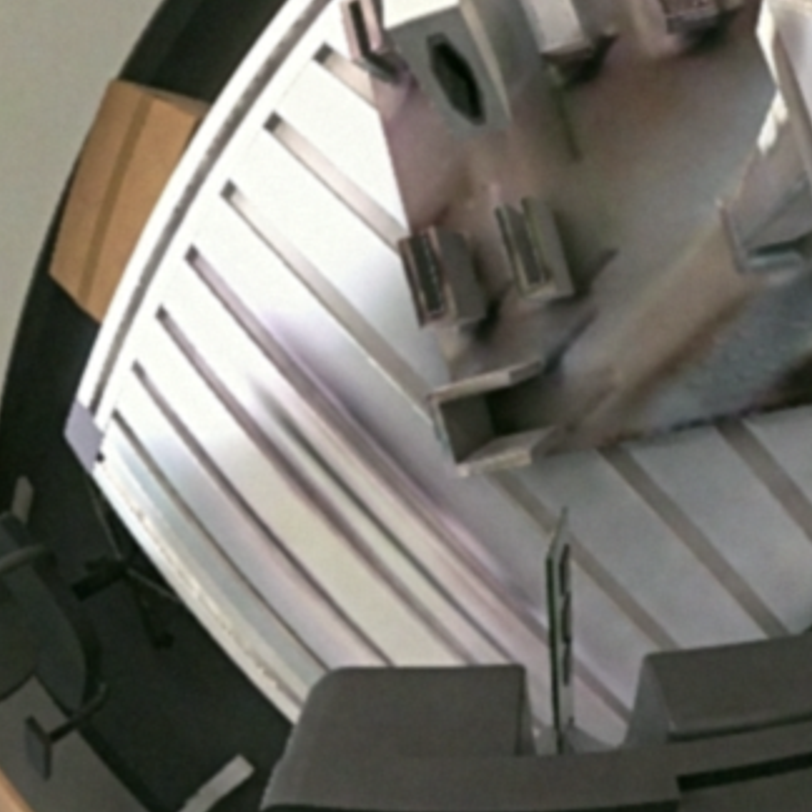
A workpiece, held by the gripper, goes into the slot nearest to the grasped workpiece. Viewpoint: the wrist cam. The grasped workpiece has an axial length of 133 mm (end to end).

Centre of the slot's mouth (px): (458, 83)
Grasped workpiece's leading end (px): (558, 530)
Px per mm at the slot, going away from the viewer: 2.2
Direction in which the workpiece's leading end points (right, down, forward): [-0.07, -0.96, -0.29]
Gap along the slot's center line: 131.0 mm
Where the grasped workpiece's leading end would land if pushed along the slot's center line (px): (481, 96)

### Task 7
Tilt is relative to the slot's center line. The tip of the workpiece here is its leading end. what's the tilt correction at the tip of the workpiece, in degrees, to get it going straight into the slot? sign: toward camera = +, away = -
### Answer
-23°

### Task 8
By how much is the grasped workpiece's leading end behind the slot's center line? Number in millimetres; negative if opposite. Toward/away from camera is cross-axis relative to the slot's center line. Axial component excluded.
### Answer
7.7

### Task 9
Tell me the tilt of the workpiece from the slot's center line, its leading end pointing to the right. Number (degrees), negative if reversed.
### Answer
5

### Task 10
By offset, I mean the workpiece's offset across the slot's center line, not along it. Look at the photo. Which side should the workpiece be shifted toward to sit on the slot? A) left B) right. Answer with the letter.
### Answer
A

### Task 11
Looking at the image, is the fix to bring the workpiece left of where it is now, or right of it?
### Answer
The fix is to bring it left.
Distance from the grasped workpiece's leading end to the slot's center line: 9.8 mm
